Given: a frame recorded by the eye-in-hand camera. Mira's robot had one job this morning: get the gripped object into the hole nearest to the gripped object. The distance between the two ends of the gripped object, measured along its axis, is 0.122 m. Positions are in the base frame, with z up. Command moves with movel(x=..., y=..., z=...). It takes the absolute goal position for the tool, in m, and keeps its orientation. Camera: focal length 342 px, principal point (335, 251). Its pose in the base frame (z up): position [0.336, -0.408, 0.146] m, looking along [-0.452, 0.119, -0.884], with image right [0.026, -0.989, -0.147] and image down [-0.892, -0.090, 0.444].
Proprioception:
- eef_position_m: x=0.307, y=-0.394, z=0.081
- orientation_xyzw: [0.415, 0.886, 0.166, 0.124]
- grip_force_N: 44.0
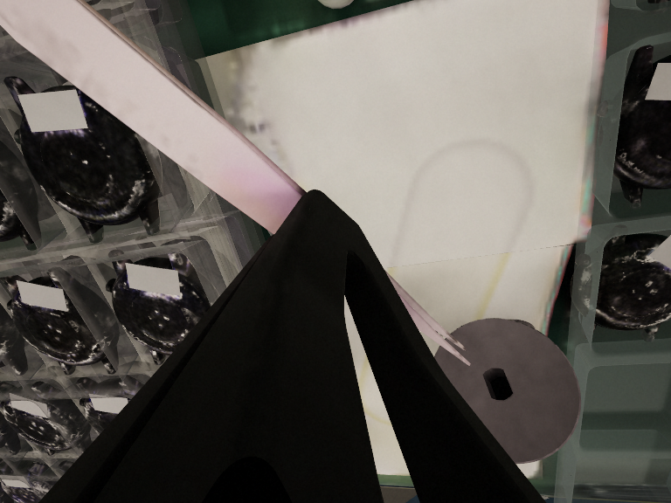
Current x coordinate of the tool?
0.307 m
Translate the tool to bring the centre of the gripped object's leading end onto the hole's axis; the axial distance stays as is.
movel(x=0.306, y=-0.400, z=0.087)
